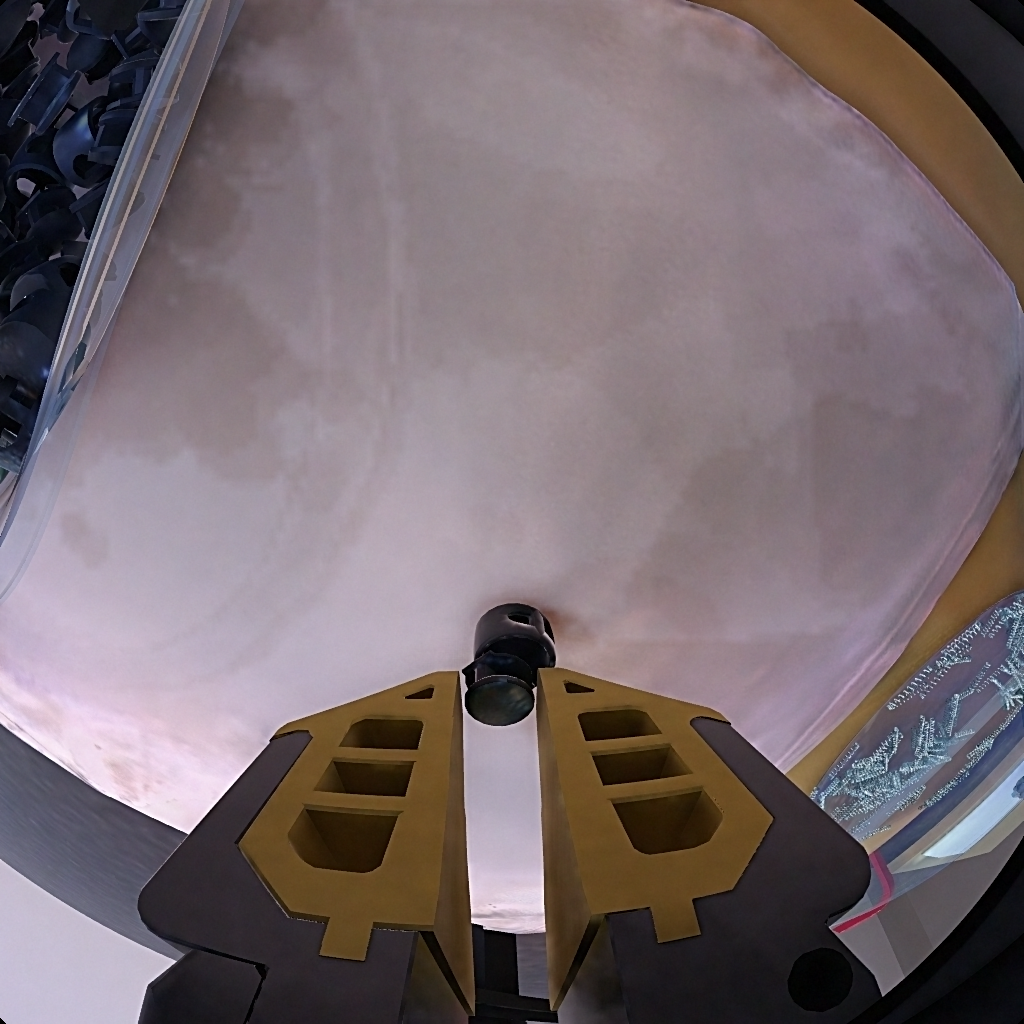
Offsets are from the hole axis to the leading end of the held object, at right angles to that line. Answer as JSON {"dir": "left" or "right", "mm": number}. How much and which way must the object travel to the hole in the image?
{"dir": "right", "mm": 3.3}
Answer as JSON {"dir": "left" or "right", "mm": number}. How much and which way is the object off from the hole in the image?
{"dir": "left", "mm": 3.3}
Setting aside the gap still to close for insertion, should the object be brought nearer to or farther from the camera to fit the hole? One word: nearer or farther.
nearer
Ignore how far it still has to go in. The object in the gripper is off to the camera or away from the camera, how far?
Away from the camera, 2.3 mm.
